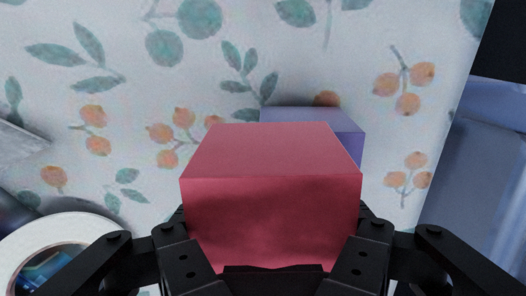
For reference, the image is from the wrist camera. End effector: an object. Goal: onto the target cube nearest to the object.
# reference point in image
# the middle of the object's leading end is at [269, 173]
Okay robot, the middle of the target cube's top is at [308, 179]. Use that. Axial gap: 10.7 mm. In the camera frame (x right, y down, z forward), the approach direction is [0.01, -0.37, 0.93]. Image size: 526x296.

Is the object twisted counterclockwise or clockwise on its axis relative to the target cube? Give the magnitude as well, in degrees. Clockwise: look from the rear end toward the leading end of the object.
3° counterclockwise
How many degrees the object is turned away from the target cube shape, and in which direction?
3° counterclockwise
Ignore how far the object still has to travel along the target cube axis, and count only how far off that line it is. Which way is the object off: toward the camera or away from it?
Toward the camera, 15.1 mm.
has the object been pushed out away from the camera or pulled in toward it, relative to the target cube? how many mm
pulled in toward the camera, 15.1 mm
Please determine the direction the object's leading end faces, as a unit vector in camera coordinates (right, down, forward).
[0.01, -0.37, 0.93]
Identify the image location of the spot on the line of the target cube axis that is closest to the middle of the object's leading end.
[310, 186]
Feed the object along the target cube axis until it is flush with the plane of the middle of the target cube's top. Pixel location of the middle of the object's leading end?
[269, 166]
